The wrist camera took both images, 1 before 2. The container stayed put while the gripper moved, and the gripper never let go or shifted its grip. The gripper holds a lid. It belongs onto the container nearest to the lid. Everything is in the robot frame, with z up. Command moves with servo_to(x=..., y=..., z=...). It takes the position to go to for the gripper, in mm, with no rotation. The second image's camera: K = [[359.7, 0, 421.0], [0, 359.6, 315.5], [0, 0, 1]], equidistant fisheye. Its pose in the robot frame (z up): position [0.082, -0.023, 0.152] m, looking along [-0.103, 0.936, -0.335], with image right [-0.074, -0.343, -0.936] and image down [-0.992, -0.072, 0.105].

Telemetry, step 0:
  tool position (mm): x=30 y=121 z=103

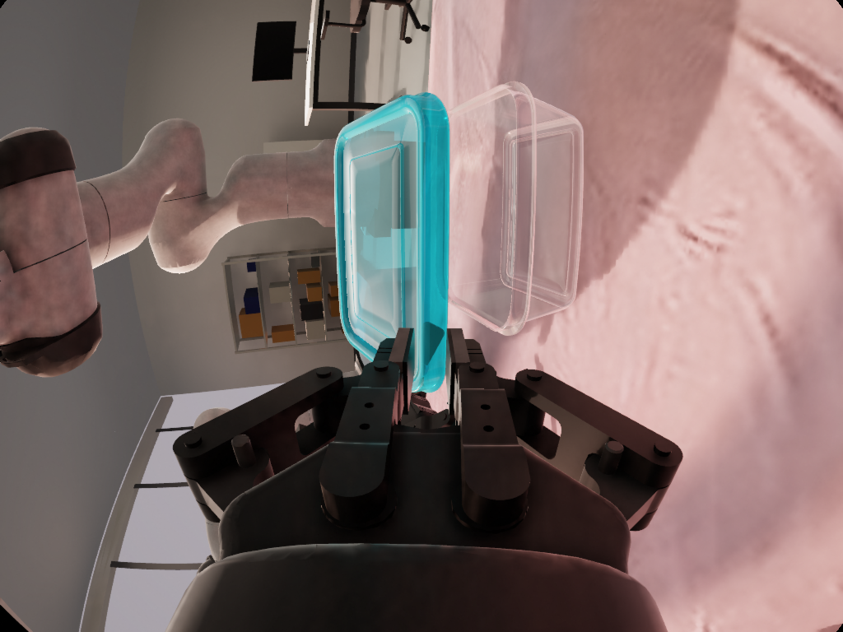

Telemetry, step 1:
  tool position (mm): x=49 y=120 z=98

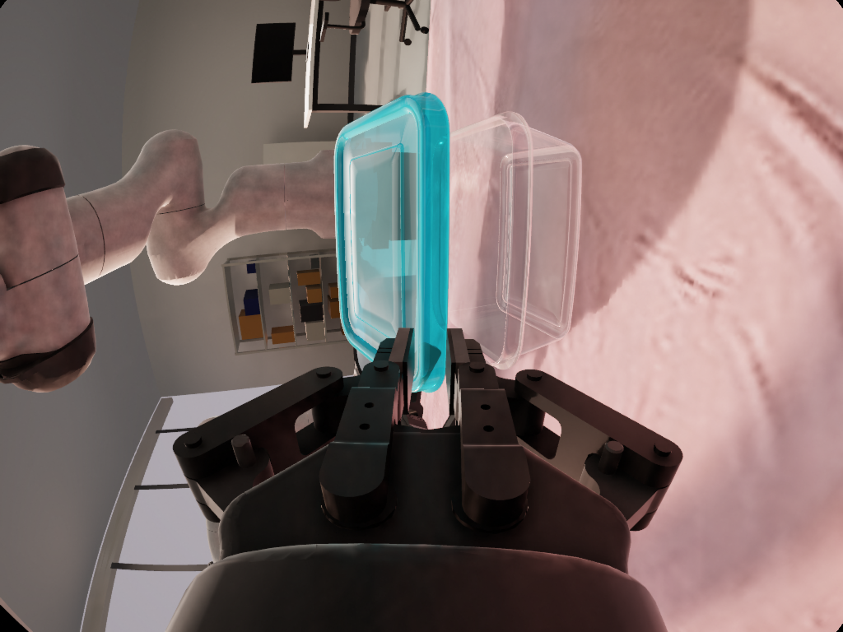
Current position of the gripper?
x=49 y=120 z=98
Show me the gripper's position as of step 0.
x=30 y=121 z=103
